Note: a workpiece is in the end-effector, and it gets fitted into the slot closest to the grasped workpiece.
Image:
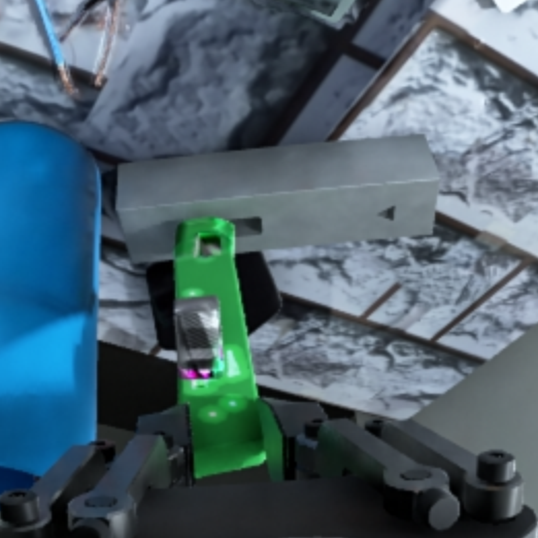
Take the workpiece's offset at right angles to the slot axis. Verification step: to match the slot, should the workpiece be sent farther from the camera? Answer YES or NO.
YES
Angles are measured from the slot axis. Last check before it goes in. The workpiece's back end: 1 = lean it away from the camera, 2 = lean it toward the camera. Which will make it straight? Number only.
1
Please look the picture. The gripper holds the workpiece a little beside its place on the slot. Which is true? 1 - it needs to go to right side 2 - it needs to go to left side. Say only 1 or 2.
1
